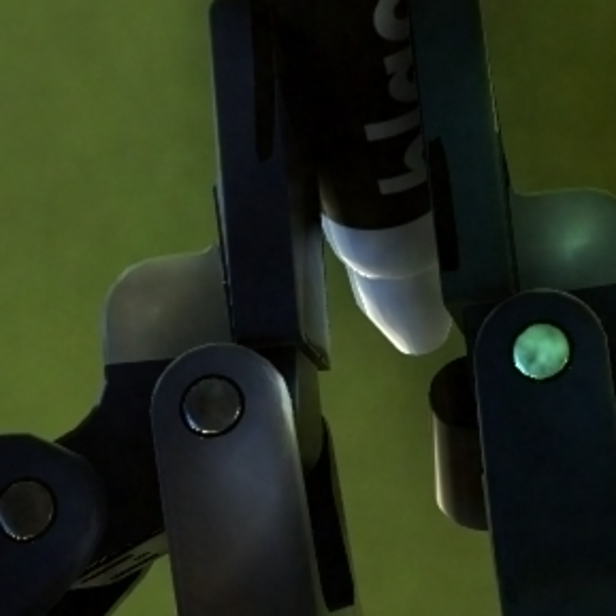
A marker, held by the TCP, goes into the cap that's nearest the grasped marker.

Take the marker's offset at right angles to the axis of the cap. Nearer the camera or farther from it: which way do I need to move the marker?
Farther from it.
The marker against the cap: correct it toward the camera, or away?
away
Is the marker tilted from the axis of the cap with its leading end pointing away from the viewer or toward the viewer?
Away
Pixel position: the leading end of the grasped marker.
x=420, y=332
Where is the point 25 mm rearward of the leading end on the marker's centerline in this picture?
x=388, y=200
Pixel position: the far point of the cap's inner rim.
x=472, y=355
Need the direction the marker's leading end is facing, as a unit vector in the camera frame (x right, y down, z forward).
[0.13, 0.65, 0.75]
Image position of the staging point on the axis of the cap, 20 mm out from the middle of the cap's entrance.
x=465, y=297
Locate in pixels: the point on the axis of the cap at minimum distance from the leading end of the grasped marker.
x=466, y=308
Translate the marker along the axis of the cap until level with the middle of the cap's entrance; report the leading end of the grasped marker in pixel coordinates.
x=434, y=414
